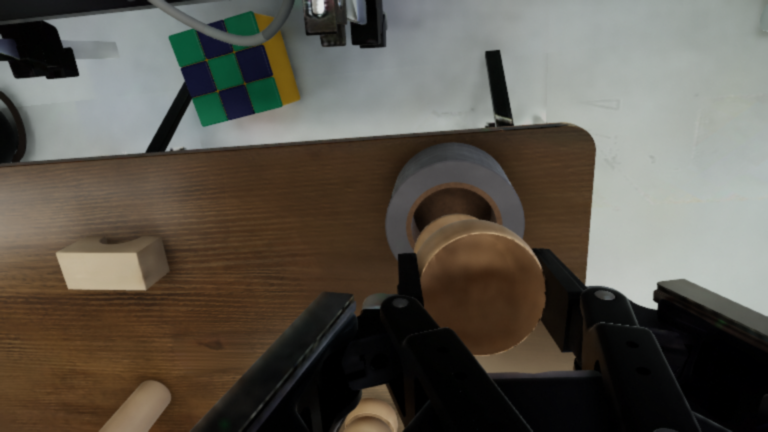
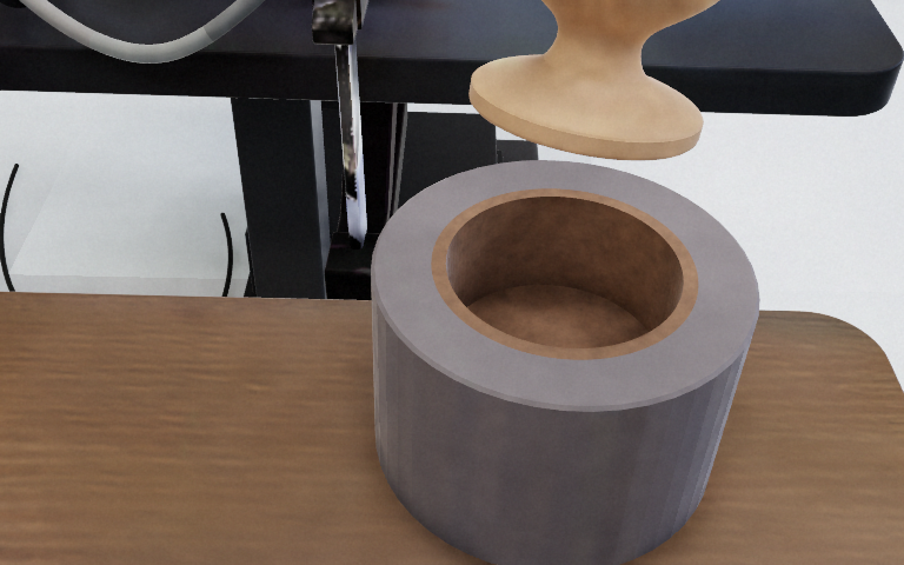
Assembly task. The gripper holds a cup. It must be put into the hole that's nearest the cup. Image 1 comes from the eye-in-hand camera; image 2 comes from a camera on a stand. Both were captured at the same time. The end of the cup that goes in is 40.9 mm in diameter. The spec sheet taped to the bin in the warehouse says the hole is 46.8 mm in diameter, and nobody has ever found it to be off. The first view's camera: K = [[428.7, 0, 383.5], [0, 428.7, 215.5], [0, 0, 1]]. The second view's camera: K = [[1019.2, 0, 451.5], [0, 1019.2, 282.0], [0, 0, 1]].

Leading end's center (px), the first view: [455, 255]
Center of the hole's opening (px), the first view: [453, 228]
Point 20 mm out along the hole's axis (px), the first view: [455, 242]
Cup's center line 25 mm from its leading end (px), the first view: [465, 269]
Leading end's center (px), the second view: [582, 116]
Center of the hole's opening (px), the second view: [564, 265]
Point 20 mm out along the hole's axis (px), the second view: [575, 182]
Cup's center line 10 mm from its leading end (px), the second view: [595, 60]
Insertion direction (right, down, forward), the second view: [-0.03, 0.76, 0.65]
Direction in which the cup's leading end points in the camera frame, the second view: [-0.15, 0.87, 0.48]
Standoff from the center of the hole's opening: 34.3 mm
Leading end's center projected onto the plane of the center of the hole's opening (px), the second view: [562, 266]
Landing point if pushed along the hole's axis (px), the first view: [453, 228]
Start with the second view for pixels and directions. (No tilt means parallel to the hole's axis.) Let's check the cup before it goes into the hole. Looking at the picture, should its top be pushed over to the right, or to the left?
Left
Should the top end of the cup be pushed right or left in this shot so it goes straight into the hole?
Left.
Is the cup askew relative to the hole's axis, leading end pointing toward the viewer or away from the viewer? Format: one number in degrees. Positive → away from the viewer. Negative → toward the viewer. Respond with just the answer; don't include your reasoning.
-13
